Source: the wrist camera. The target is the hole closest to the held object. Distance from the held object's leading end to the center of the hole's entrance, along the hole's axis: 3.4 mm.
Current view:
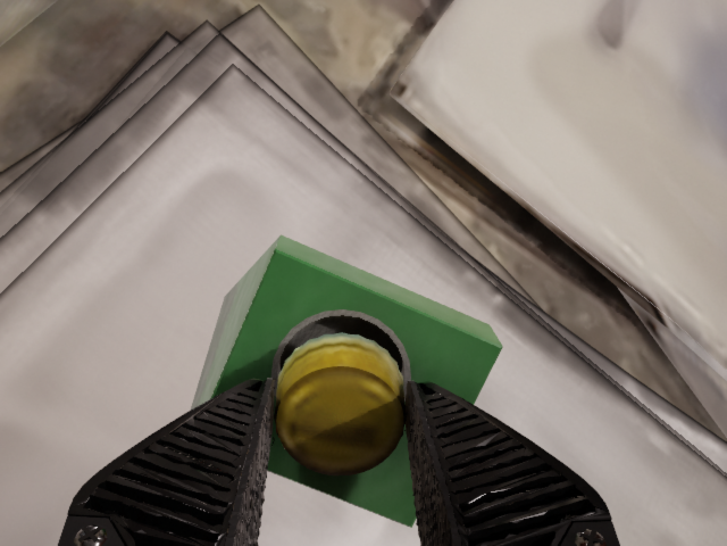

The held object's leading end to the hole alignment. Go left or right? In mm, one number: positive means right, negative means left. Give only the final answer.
0.1
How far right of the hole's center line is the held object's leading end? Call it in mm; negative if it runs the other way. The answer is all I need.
-0.1
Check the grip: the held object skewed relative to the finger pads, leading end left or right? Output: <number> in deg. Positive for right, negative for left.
1
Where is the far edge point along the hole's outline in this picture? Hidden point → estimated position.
(340, 436)
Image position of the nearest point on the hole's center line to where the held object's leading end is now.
(341, 382)
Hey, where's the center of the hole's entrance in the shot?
(341, 377)
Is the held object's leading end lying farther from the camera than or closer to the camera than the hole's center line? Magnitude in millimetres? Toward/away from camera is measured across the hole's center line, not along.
1.7 mm farther
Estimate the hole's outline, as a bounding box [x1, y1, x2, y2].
[277, 315, 405, 436]
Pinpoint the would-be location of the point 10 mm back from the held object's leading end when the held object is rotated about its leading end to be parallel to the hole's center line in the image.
(340, 407)
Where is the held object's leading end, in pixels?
(340, 389)
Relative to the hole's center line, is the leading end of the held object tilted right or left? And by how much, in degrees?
0 degrees
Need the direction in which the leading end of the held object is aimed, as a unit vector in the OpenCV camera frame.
[-0.02, -0.37, 0.93]
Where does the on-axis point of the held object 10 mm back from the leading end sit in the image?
(340, 413)
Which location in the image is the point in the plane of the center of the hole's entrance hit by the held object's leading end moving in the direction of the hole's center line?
(340, 384)
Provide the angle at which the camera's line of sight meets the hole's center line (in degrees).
20
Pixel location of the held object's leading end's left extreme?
(276, 389)
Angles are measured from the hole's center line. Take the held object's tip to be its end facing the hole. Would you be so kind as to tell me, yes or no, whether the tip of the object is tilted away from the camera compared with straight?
No
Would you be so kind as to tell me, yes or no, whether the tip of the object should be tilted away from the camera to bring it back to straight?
Yes
